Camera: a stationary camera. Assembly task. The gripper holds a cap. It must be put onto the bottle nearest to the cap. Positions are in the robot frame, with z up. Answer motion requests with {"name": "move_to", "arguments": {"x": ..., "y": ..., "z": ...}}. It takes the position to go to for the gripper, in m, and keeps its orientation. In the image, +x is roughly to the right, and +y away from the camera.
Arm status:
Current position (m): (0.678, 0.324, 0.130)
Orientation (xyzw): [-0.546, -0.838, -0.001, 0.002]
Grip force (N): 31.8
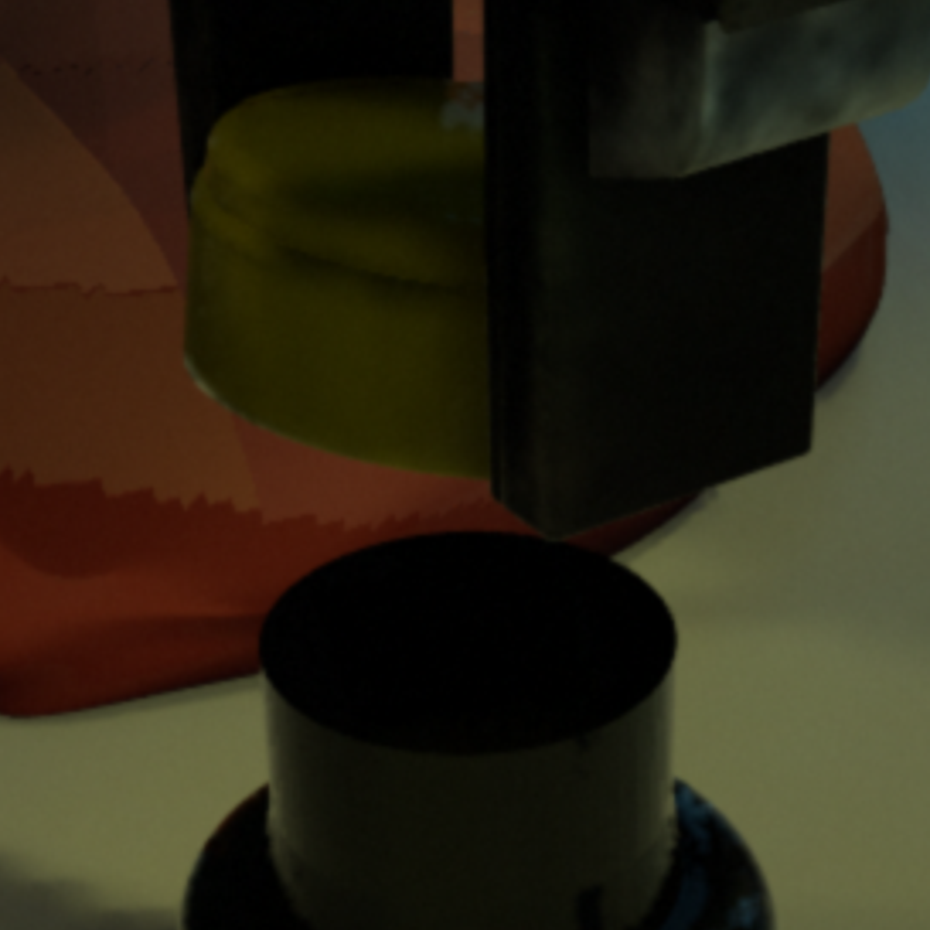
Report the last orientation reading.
[-0.546, -0.838, -0.001, 0.002]
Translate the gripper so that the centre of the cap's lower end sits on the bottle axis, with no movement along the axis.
{"name": "move_to", "arguments": {"x": 0.679, "y": 0.324, "z": 0.130}}
